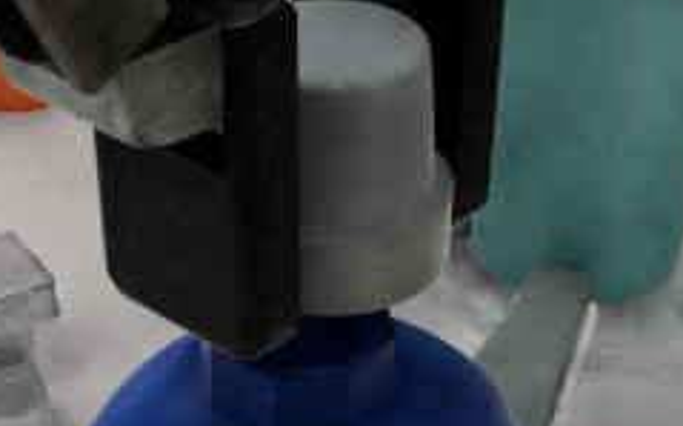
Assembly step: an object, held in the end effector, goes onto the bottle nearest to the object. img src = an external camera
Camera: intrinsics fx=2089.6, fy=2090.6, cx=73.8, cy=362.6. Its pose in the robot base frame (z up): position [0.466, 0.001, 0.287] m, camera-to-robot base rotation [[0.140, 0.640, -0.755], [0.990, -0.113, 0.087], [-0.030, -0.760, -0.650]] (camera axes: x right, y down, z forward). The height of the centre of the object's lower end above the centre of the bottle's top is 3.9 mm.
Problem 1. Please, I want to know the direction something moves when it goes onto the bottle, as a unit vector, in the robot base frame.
[0.00, 0.00, -1.00]
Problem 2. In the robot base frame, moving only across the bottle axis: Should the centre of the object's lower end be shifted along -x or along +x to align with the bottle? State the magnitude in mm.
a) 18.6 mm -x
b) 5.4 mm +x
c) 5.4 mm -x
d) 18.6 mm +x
b
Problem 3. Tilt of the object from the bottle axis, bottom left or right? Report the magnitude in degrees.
2° right
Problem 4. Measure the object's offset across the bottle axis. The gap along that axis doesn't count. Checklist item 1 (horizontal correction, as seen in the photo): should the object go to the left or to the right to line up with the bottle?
Left
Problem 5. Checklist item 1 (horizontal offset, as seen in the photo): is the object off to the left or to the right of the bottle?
Right
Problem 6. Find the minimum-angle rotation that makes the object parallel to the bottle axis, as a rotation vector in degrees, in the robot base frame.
[0, 6, 0]
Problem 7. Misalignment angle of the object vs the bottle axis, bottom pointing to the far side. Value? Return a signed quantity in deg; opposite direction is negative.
-6
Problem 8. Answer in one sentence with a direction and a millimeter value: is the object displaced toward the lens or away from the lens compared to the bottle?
It is displaced 6.2 mm away from the lens.
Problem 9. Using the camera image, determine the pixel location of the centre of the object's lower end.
(323, 250)
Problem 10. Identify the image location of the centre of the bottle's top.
(297, 317)
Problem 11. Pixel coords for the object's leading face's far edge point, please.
(327, 188)
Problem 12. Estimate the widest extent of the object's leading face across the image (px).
248
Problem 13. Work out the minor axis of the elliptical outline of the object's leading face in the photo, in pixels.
130
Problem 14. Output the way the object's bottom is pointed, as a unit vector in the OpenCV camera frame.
[0.04, 0.82, 0.57]
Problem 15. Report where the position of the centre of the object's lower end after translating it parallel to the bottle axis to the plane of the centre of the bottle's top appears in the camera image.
(321, 280)
